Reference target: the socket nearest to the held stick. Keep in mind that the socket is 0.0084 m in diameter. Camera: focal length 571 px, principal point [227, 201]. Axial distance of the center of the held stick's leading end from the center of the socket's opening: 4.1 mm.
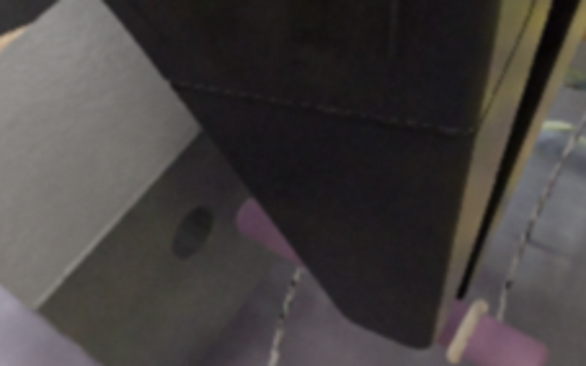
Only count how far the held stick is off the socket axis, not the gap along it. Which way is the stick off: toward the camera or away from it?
Away from the camera, 3 mm.

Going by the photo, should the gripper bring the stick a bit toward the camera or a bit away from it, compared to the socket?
A bit toward the camera, 3 mm.

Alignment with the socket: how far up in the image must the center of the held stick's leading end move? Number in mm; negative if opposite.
-6

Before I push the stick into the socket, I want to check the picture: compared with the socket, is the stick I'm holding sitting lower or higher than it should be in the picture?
higher

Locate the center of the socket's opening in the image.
[193, 232]

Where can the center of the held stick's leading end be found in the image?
[245, 213]

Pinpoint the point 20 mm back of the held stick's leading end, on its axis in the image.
[372, 281]

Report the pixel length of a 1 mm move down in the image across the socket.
7.2

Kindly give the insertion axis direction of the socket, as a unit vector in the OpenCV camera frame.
[-0.77, -0.42, 0.48]

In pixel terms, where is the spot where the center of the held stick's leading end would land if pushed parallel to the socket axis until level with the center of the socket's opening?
[223, 200]

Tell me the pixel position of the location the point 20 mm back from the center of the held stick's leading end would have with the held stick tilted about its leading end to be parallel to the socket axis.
[372, 282]
